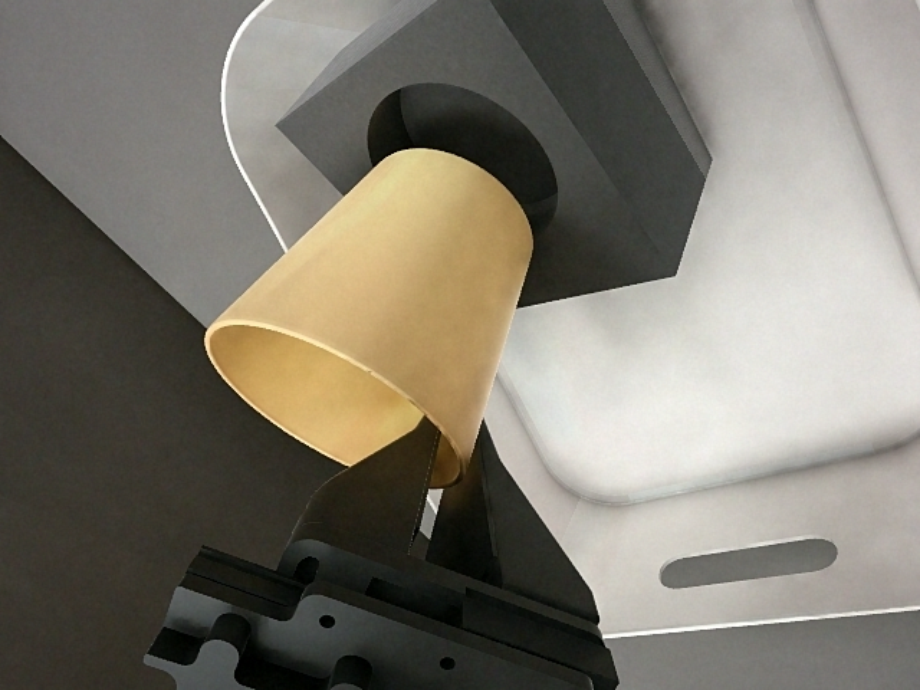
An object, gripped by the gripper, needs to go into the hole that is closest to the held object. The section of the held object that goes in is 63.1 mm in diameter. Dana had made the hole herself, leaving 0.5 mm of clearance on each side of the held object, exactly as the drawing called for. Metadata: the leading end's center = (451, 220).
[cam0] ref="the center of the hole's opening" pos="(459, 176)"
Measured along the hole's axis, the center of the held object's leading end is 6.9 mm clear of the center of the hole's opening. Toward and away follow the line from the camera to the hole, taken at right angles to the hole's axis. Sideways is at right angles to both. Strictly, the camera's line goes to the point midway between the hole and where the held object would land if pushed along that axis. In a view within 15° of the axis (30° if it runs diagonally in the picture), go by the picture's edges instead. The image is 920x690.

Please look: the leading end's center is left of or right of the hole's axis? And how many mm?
Right, 4.8 mm
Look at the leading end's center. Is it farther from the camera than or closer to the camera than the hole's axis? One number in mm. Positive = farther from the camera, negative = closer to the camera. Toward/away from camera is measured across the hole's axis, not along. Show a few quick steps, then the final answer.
Leading end at (451, 220), hole at (459, 176)
Gap along the axis ≈ 6.9 mm
Pushed straight in, it lands at (459, 205)
Its miss has a component of 24.5 px farther from the camera
Scale that way ≈ 2.09 px/mm
Offset = 24.5 / 2.09 = 11.7 mm
=> 11.7
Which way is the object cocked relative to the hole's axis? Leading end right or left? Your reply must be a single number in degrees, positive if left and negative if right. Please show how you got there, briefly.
Leading end at (451, 220)
50 mm back along its center line: (379, 338)
If it were straight, that would be at (381, 339)
The difference has a component of 2.0 px left
At about 3.52 px/mm, that's 2.0 / 3.52 = 0.6 mm
Its rear end leans asin(0.6 / 50) = 1° that way, so its leading end points right
=> -1
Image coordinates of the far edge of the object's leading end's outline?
(425, 262)
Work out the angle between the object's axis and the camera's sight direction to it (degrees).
51°
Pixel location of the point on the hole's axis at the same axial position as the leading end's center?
(450, 191)
